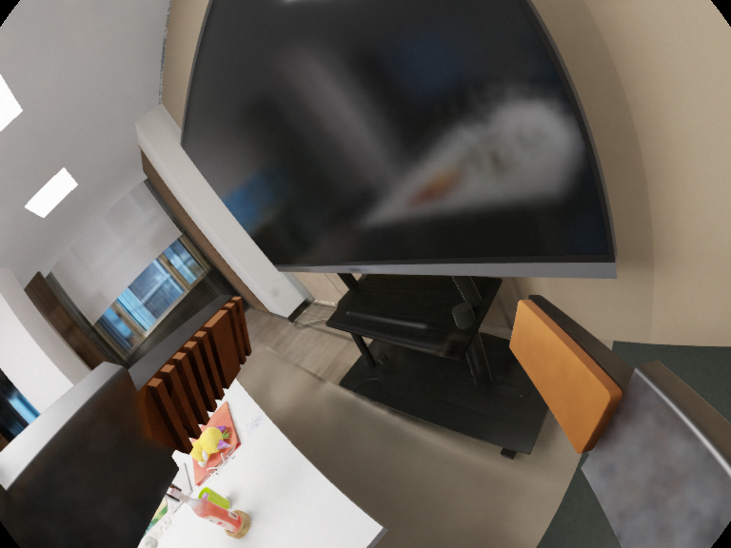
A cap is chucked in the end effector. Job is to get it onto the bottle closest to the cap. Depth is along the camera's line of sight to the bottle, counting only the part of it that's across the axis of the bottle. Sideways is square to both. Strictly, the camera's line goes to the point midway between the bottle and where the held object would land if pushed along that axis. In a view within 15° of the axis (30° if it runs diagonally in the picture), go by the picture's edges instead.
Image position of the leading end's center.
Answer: (178, 496)
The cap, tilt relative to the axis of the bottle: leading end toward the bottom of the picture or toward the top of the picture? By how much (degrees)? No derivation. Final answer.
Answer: 2° down
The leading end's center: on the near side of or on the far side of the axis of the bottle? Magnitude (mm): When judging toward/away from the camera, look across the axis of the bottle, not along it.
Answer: Unclear from this view: probably between 22.0 mm to the near side and 6.0 mm to the far side. A closer look or another angle would help.
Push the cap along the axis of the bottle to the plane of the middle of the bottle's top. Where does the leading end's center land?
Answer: (181, 497)
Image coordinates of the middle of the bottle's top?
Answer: (182, 497)
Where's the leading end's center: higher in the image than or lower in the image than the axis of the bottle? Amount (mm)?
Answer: Hard to tell from this view: somewhere between 7.0 mm higher and 7.0 mm lower. A closer look or another angle would help.
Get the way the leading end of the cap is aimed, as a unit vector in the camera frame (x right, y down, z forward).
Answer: [0.46, 0.79, 0.41]
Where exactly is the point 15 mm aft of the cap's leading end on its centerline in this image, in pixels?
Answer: (174, 493)
